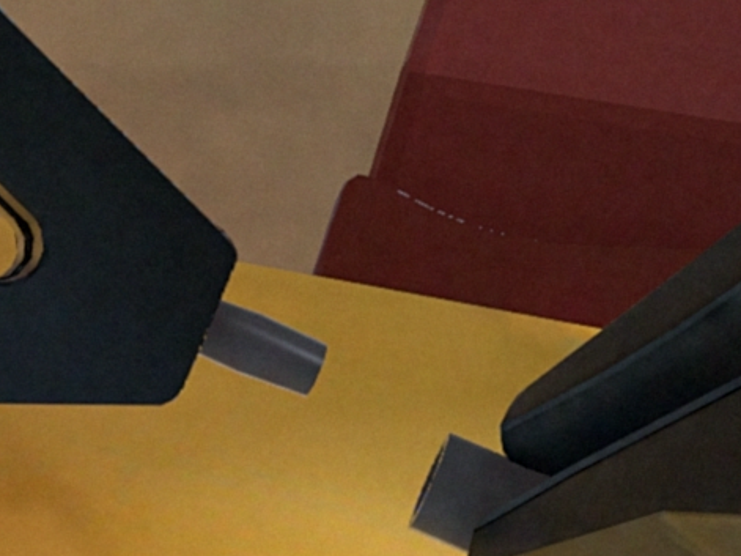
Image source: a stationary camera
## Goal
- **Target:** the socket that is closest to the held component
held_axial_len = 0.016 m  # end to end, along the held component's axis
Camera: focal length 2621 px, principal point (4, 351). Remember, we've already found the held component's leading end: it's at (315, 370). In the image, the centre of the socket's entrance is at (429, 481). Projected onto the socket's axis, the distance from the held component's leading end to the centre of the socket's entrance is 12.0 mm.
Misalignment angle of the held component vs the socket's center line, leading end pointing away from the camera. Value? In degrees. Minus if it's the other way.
9
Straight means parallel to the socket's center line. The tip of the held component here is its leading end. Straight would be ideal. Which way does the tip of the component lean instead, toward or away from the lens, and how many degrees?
Away from the lens, 9°
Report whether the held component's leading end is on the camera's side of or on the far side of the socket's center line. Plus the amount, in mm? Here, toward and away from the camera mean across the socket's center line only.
Hard to tell from this view: somewhere between 5.0 mm to the camera's side and 7.0 mm to the far side. I'd look again from closer, or from another side.
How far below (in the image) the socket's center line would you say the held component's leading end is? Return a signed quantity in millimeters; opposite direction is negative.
-4.6
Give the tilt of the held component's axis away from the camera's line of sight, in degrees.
81°
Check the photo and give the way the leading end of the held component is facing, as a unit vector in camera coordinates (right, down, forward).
[0.93, 0.37, 0.04]
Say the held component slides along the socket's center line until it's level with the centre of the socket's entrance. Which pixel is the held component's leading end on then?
(452, 429)
